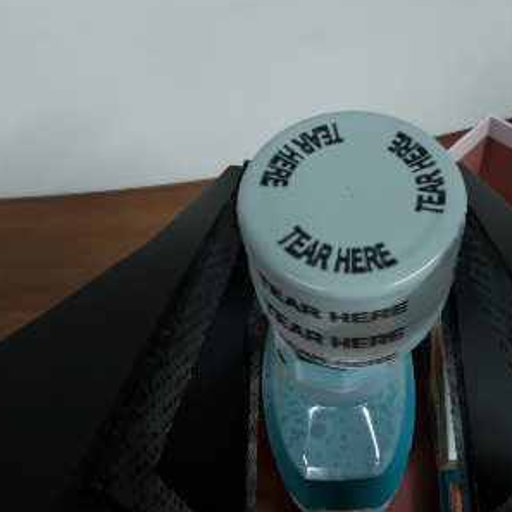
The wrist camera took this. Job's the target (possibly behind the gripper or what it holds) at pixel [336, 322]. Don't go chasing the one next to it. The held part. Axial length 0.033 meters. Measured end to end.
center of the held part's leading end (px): (352, 288)
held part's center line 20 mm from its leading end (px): (352, 236)
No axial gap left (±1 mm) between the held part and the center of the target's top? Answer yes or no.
no
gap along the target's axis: 0.021 m
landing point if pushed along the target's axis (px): (352, 335)
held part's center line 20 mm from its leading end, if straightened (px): (354, 225)
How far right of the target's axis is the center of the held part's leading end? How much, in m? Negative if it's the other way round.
0.003
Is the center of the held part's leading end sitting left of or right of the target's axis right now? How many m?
0.003 m right
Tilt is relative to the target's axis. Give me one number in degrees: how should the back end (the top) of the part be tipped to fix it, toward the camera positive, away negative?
-6°
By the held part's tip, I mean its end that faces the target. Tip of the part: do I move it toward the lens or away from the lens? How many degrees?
Toward the lens, 6°
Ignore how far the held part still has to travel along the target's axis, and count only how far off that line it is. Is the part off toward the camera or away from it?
toward
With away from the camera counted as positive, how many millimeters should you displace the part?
3 mm
